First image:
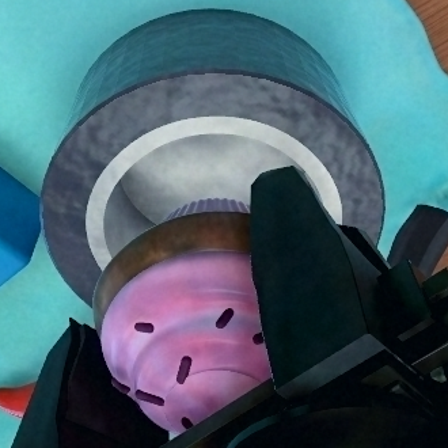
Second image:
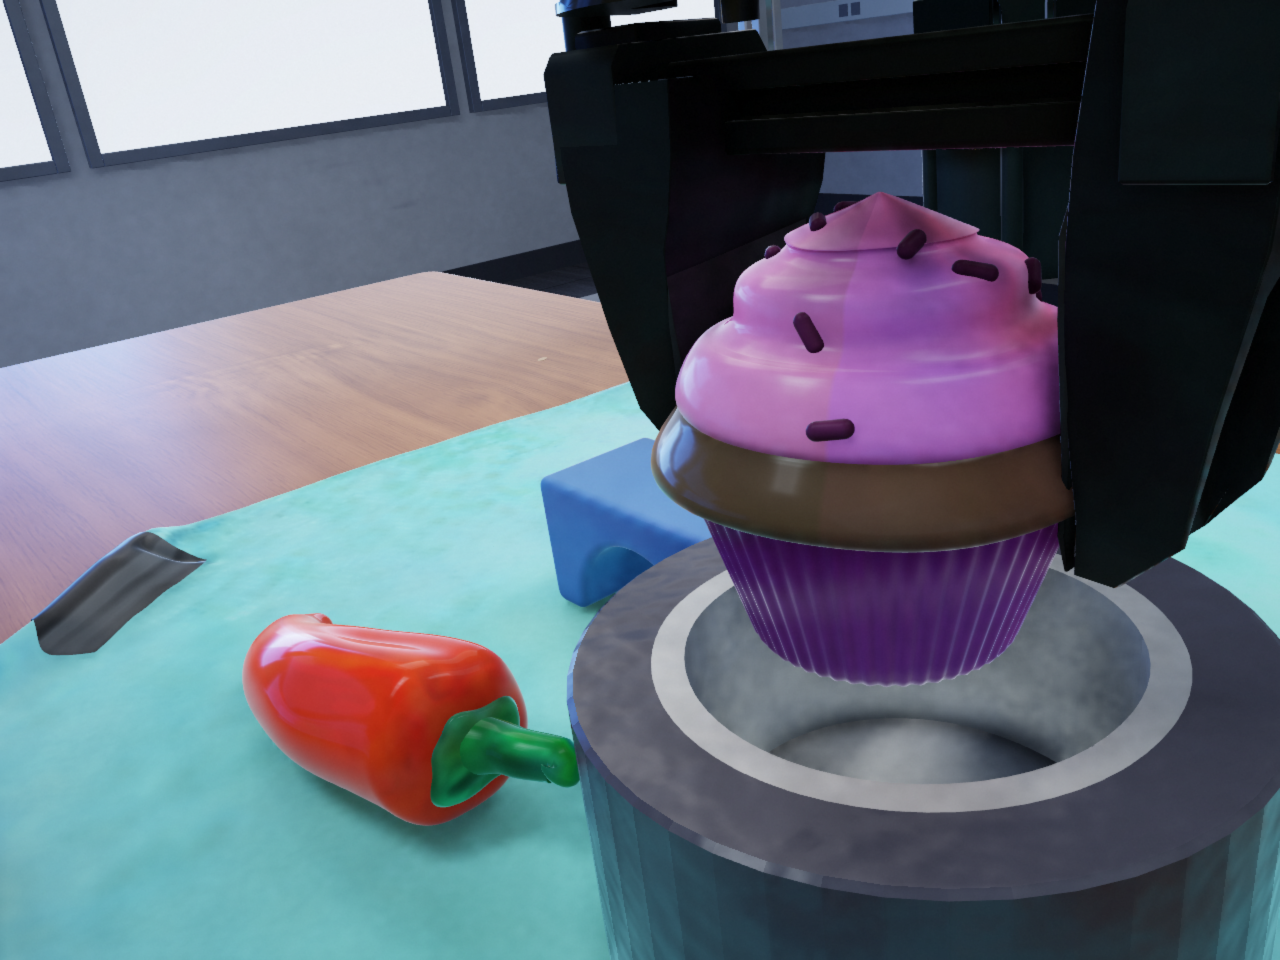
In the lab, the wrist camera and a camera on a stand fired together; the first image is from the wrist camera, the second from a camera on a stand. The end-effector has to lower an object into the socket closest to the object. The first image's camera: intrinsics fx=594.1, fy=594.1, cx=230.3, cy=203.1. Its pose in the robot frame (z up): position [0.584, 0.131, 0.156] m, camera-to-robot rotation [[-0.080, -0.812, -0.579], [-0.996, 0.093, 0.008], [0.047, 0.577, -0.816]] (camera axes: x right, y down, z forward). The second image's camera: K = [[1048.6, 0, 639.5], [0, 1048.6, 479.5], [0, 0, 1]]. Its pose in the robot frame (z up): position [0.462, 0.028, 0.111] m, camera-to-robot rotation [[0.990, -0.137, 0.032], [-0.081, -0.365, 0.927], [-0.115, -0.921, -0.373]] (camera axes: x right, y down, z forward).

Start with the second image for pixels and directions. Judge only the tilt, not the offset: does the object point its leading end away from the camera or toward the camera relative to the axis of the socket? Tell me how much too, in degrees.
Toward, 1 degree
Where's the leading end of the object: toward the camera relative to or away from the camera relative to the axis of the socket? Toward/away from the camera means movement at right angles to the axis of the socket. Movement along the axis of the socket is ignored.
Toward
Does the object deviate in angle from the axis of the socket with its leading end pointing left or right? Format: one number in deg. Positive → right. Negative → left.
-1
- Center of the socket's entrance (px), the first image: (214, 231)
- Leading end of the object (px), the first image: (216, 247)
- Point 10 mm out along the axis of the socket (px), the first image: (215, 258)
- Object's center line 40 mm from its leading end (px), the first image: (218, 380)
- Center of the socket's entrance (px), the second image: (904, 640)
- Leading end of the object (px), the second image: (881, 622)
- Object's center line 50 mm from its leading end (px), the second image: (878, 198)
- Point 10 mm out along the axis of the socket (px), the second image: (903, 567)
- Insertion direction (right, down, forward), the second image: [0.12, 0.92, 0.37]
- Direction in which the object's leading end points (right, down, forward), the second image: [0.09, 0.93, 0.36]
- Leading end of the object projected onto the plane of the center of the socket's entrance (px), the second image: (882, 643)
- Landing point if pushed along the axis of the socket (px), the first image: (216, 240)
